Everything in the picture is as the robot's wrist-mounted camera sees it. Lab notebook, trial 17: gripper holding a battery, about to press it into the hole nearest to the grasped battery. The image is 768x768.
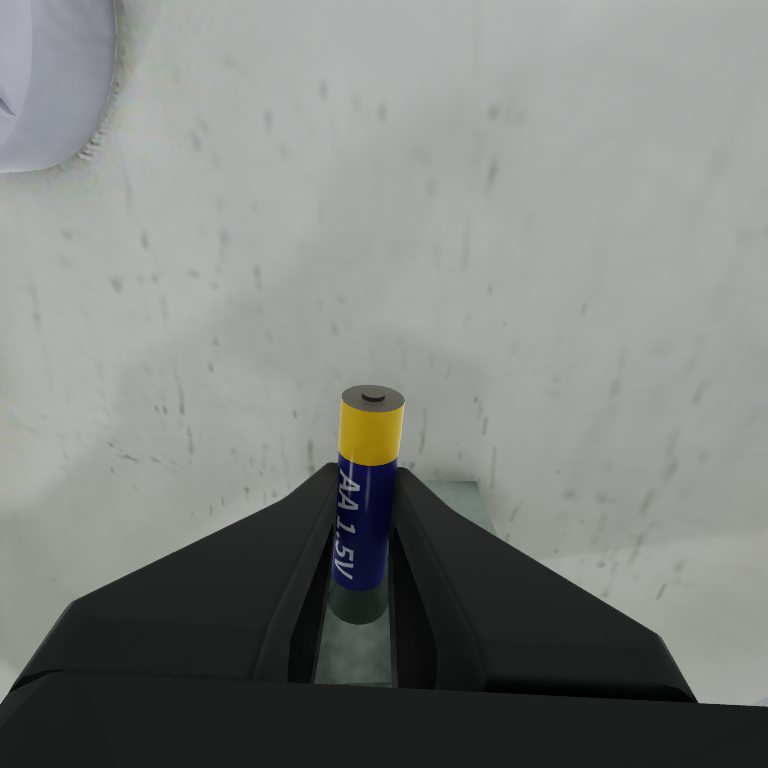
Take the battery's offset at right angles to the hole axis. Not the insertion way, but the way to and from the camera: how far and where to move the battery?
5 mm closer to the camera
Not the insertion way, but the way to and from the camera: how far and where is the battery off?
5 mm too far from the camera
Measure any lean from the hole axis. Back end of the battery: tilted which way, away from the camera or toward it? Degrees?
Away from the camera, 4°
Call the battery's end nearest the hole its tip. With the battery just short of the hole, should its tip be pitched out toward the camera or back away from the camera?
Back away from the camera
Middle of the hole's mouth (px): (358, 598)
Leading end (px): (358, 571)
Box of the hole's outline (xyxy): [328, 574, 388, 624]
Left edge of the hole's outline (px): (328, 595)
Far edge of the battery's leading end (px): (360, 552)
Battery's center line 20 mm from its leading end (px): (363, 506)
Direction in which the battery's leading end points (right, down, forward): [-0.09, 0.91, 0.40]
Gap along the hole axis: 4 mm
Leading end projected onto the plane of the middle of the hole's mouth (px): (357, 582)
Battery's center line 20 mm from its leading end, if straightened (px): (363, 510)
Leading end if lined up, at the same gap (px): (359, 586)
